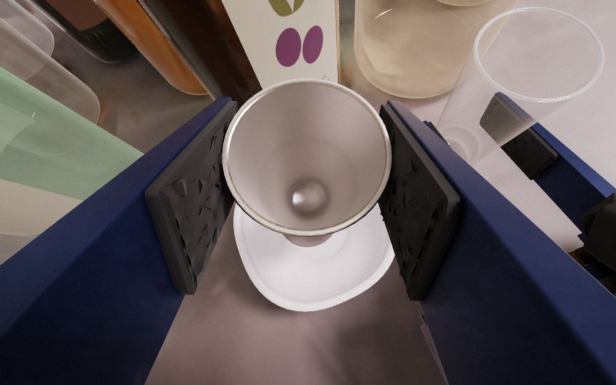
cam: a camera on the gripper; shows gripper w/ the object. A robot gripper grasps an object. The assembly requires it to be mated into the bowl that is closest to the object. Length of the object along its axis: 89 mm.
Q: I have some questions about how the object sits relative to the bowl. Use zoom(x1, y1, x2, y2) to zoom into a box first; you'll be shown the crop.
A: zoom(150, 110, 420, 380)
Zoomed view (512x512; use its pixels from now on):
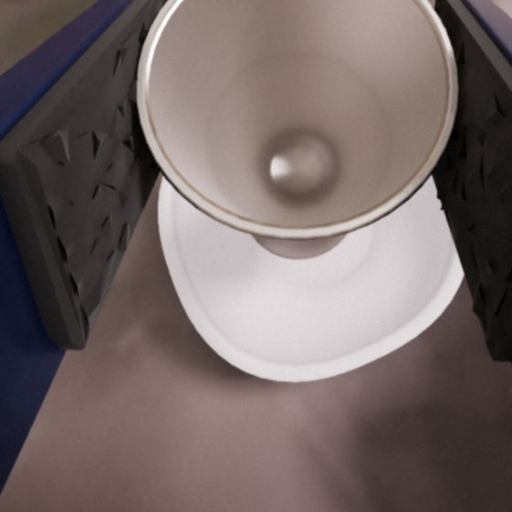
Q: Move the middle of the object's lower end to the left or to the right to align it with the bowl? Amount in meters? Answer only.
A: 0.0004 m left
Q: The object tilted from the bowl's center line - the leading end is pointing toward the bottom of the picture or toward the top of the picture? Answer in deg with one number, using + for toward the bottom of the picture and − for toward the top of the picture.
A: -1
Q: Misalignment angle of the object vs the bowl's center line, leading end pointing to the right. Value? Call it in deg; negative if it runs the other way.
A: -8
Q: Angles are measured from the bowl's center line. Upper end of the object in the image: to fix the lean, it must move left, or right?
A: left
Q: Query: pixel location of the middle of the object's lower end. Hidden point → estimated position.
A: (299, 200)
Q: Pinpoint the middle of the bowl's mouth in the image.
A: (306, 212)
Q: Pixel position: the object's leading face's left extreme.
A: (240, 200)
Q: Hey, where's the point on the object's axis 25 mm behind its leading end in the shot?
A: (299, 183)
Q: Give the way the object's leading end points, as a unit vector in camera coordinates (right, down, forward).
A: [-0.01, 0.26, 0.97]
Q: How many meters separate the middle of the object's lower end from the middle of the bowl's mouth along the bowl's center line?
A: Can't tell exactly when looking along the axis: probably 0.0140 to 0.0330 m. A side view would help.
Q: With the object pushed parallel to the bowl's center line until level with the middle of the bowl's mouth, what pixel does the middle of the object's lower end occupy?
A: (307, 212)
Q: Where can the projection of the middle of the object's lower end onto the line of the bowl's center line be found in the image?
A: (297, 200)
